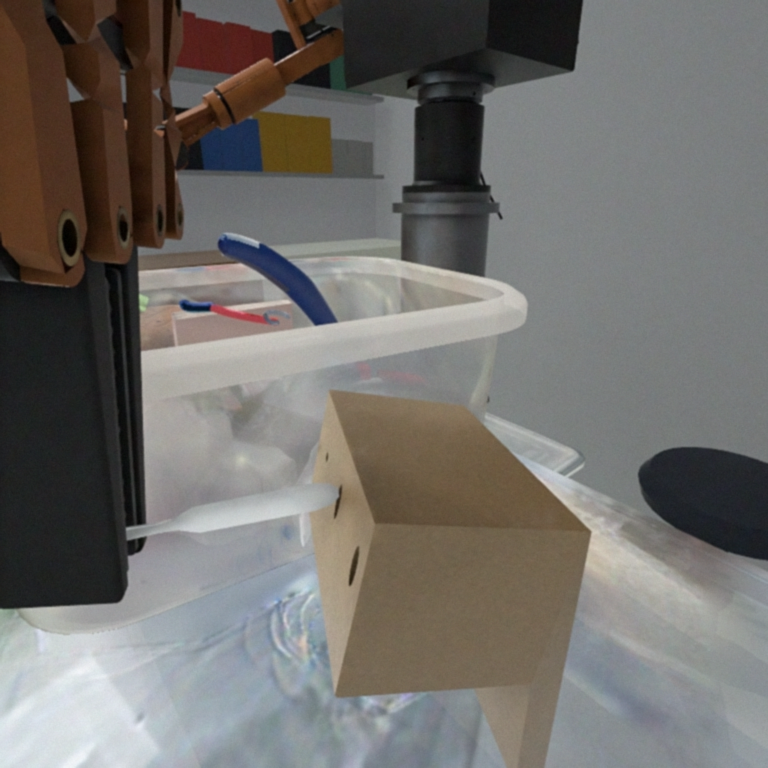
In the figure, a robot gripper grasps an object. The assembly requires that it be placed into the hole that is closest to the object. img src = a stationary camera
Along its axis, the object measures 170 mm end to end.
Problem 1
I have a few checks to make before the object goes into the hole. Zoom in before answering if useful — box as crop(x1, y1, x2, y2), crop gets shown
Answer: crop(180, 410, 360, 590)
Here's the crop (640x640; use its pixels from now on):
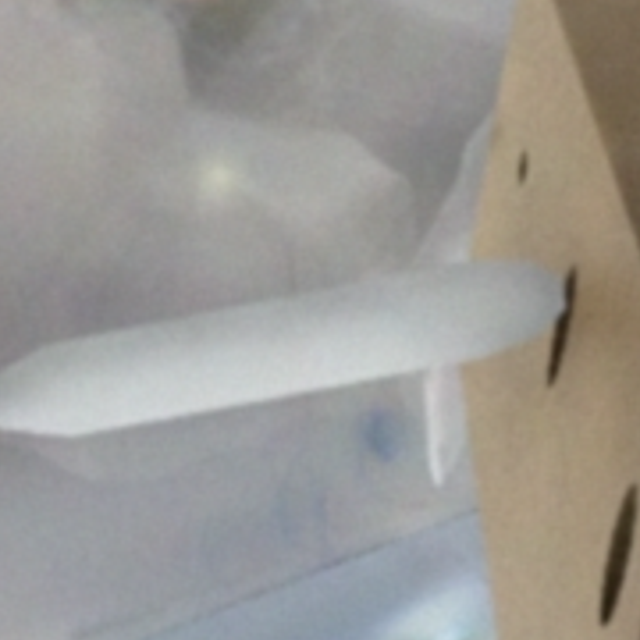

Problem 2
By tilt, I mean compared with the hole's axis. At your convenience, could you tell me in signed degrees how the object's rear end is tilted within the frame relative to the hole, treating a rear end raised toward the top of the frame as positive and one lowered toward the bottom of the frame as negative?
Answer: -14°

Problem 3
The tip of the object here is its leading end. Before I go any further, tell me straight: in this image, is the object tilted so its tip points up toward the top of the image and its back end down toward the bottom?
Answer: Yes

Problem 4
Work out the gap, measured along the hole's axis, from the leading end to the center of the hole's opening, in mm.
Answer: 0.5 mm

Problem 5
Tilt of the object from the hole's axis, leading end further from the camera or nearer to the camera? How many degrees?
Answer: nearer, 12°

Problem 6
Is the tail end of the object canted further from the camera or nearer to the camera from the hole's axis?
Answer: further

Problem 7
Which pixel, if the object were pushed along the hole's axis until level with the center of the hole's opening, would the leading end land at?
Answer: (570, 292)

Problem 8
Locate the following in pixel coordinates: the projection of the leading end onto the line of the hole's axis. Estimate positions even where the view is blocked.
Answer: (555, 326)

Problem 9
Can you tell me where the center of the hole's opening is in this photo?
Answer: (561, 326)

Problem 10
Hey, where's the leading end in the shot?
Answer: (564, 292)

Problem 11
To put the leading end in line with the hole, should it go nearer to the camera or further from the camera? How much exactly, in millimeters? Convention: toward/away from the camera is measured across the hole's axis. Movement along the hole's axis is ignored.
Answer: further, 2.0 mm

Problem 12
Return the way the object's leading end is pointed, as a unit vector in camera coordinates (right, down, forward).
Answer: [0.98, -0.16, 0.15]

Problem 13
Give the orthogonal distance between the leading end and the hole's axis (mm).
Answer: 2.9 mm
